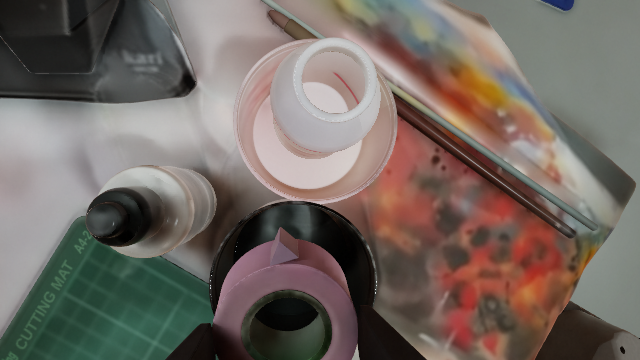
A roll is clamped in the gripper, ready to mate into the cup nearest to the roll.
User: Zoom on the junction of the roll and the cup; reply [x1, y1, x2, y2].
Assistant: [120, 70, 410, 360]
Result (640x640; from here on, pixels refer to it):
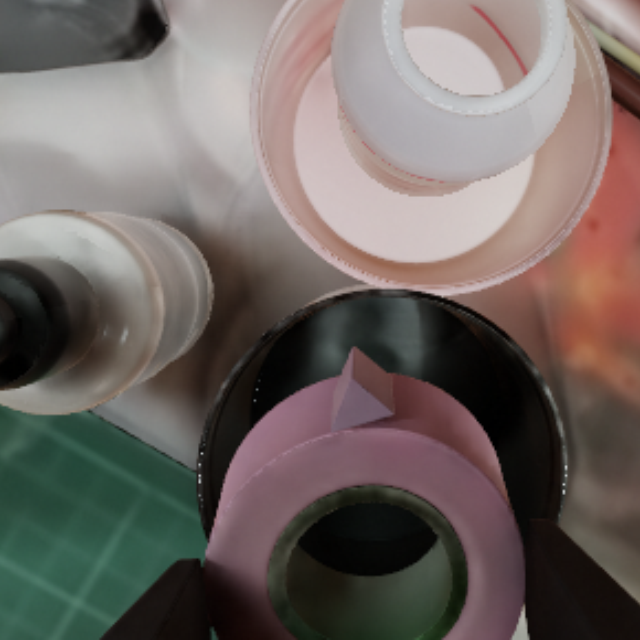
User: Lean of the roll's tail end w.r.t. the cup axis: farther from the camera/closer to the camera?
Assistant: farther
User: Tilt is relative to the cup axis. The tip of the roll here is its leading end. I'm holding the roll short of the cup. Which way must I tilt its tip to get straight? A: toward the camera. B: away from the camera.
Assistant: B
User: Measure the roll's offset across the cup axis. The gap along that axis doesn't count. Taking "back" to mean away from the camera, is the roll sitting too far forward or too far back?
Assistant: too far forward
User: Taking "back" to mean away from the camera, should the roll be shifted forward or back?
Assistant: back
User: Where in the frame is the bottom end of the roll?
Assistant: (366, 505)
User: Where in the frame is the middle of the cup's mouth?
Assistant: (386, 474)
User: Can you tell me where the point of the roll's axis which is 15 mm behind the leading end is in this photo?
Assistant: (366, 562)
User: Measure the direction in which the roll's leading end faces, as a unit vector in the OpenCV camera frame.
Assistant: [-0.09, -0.20, 0.98]
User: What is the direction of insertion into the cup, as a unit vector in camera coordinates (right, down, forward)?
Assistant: [-0.10, 0.00, 0.99]
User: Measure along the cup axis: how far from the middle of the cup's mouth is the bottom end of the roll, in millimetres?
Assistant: 21 mm
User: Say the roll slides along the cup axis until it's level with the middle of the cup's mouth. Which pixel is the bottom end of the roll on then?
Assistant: (364, 467)
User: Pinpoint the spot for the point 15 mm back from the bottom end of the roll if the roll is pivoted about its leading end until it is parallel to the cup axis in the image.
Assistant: (368, 540)
